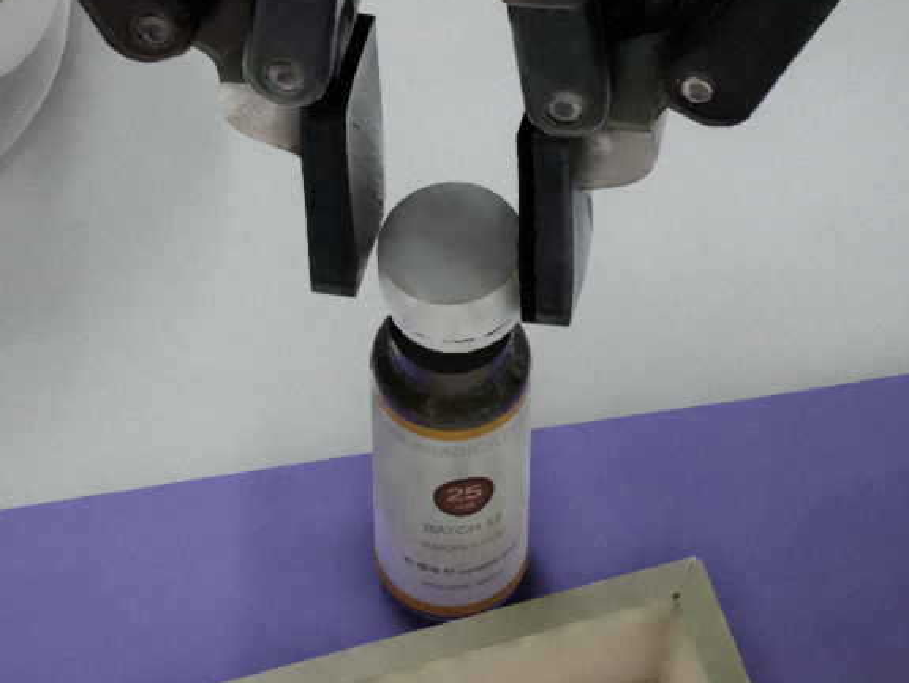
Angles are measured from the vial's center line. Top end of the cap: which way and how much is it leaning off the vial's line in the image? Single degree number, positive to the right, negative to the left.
-4°

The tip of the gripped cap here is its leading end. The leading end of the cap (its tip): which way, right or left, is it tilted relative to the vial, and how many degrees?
Right, 4°

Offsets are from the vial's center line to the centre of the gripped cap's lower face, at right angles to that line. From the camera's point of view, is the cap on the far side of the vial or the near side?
The near side

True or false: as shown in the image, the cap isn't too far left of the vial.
True

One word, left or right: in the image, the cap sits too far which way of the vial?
right
